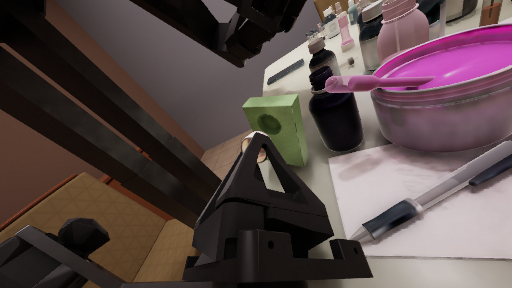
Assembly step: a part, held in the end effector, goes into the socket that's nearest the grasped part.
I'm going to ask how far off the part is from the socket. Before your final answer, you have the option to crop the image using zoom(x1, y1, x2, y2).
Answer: zoom(220, 80, 320, 180)
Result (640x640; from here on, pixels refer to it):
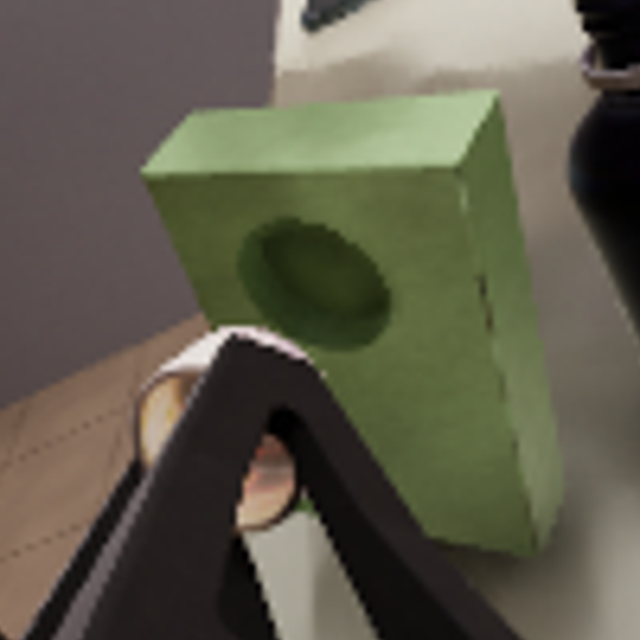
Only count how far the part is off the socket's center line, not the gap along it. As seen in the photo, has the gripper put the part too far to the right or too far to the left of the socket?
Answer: It has put it too far to the right.
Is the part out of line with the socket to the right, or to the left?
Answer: right
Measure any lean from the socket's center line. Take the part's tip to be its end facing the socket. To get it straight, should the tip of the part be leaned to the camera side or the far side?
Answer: Lean it 16.1° to the camera side.
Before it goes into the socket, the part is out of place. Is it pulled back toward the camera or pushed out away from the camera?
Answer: Pulled back
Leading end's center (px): [258, 403]
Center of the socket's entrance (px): [312, 288]
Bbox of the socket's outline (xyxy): [237, 219, 391, 350]
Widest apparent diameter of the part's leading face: 171 px
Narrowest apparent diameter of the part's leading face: 132 px
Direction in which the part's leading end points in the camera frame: [0.44, -0.49, 0.75]
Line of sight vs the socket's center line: 48.2 degrees
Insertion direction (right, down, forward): [0.45, -0.70, 0.55]
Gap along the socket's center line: 33.0 mm
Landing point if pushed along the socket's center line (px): [338, 275]
